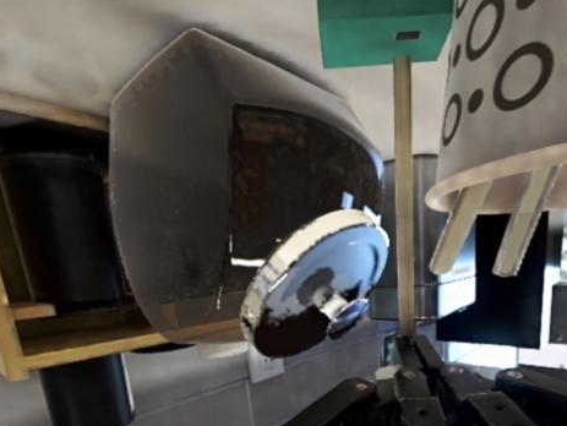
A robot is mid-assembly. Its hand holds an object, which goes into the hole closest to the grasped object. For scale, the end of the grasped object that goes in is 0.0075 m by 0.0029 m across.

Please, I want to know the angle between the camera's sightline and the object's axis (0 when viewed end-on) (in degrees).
64°
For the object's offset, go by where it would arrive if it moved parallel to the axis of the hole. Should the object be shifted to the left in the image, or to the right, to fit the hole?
It should be shifted to the right.
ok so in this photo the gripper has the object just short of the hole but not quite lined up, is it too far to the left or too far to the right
too far to the left
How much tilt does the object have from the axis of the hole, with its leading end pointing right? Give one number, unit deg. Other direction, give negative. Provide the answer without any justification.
0
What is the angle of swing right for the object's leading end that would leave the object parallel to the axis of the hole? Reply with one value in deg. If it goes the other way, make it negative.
0
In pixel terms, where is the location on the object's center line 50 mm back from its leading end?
(404, 186)
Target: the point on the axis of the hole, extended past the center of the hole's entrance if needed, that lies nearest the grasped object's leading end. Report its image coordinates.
(408, 51)
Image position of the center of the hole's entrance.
(408, 35)
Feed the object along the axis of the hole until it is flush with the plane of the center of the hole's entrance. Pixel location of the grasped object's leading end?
(401, 41)
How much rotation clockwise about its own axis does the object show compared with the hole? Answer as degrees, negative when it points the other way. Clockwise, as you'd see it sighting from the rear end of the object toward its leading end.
2
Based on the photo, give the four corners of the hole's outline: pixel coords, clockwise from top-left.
(396, 32), (421, 30), (419, 38), (394, 40)
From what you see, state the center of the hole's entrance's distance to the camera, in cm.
18.8 cm
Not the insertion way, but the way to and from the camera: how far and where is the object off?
3 mm too far from the camera
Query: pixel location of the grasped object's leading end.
(402, 56)
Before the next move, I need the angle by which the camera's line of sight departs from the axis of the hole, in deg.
62°
